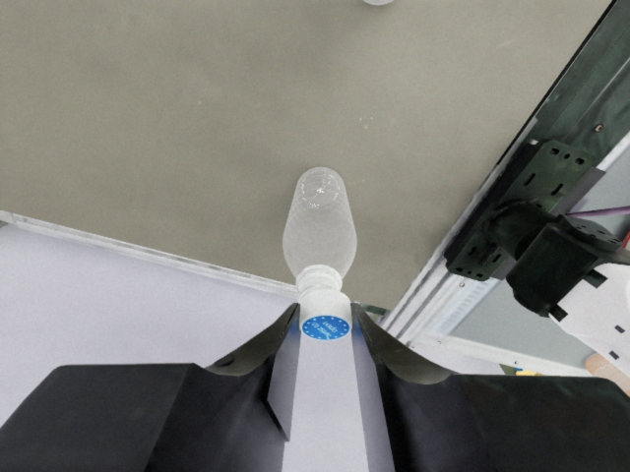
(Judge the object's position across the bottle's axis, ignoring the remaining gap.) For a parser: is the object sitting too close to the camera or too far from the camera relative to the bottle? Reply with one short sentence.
It is too close to the camera.

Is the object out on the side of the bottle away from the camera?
No

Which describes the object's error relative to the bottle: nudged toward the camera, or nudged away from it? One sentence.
It's nudged toward the camera.

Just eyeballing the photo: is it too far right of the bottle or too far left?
It's too far right.

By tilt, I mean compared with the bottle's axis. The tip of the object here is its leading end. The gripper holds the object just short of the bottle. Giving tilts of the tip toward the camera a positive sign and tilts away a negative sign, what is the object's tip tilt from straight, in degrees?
+9°

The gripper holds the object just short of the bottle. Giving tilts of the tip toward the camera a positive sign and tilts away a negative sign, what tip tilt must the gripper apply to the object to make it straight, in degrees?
-9°

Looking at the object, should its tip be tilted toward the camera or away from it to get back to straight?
away
